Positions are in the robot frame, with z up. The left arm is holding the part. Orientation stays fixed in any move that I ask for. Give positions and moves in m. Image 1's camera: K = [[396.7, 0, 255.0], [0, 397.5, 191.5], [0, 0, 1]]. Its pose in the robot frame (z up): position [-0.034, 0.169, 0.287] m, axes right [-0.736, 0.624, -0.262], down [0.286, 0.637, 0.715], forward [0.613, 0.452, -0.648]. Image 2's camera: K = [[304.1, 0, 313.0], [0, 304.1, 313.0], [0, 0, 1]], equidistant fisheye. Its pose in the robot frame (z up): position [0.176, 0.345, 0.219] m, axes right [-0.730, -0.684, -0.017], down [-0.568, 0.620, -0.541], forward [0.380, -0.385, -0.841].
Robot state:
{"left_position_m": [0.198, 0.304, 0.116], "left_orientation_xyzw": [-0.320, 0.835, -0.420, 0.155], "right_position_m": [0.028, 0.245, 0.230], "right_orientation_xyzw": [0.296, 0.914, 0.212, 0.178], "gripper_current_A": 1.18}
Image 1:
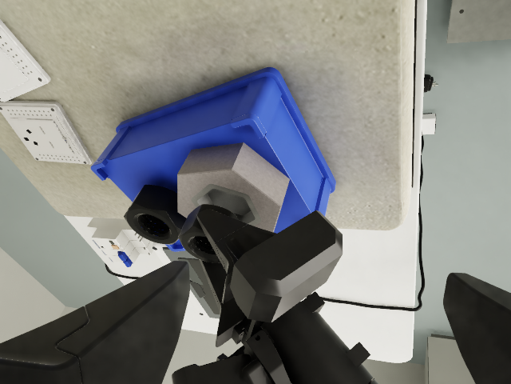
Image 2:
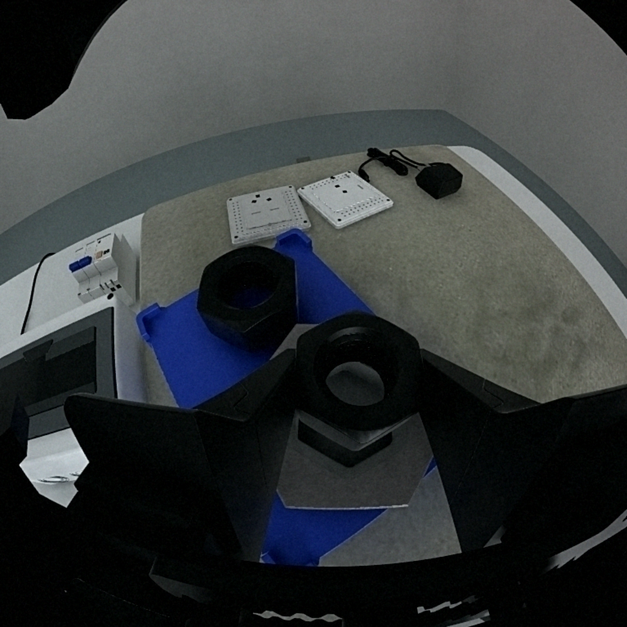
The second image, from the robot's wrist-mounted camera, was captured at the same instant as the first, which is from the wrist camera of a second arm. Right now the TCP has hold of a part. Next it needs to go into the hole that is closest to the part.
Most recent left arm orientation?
[-0.320, 0.835, -0.420, 0.155]
